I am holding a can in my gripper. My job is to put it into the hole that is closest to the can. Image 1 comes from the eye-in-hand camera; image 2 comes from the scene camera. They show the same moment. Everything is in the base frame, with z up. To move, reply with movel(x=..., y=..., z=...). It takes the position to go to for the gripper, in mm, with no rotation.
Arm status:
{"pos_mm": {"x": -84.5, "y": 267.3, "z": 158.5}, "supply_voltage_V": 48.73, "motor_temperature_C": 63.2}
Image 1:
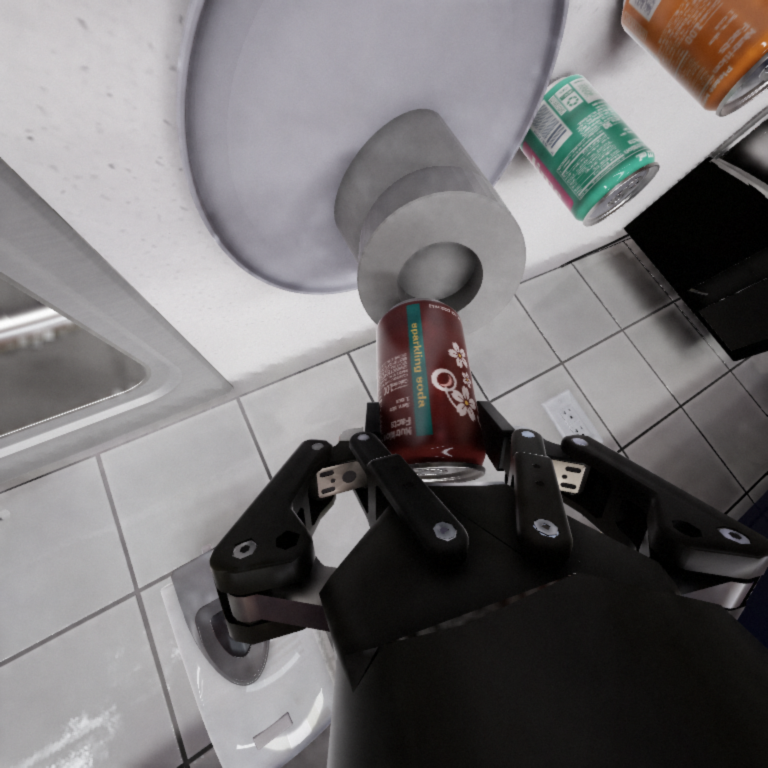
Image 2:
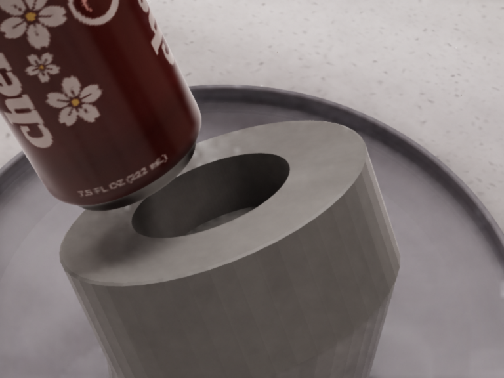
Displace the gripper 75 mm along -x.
movel(x=-159.5, y=267.3, z=158.5)
